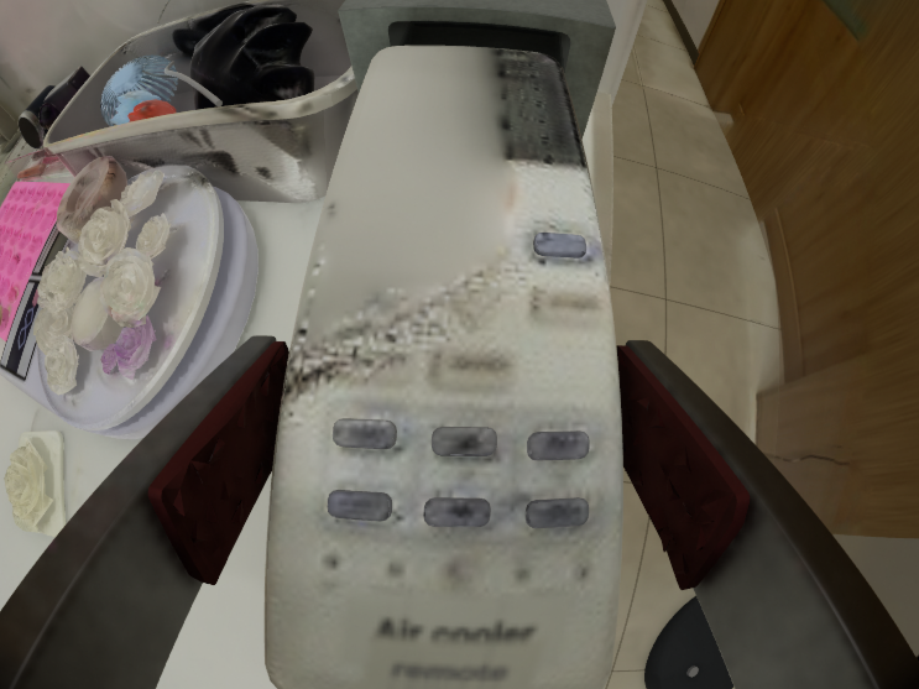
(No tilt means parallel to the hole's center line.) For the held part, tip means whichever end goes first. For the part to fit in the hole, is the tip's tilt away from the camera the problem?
Yes
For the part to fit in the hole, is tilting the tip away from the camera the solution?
No
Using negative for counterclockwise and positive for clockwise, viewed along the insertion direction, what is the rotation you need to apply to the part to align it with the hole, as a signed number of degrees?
-2°
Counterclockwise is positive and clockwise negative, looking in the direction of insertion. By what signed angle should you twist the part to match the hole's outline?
+2°
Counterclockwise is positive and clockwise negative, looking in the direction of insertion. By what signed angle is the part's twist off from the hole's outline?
-2°
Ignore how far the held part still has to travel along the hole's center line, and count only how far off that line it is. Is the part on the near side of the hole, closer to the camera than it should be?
No
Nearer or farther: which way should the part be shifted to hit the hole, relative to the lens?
Nearer
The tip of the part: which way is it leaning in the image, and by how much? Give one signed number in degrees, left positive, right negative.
5°
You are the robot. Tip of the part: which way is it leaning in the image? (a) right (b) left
b
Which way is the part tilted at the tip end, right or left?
Left
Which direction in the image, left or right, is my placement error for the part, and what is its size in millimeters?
Left, 2.2 mm
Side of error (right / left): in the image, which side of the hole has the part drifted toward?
Left
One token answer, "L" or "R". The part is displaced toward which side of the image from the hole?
L
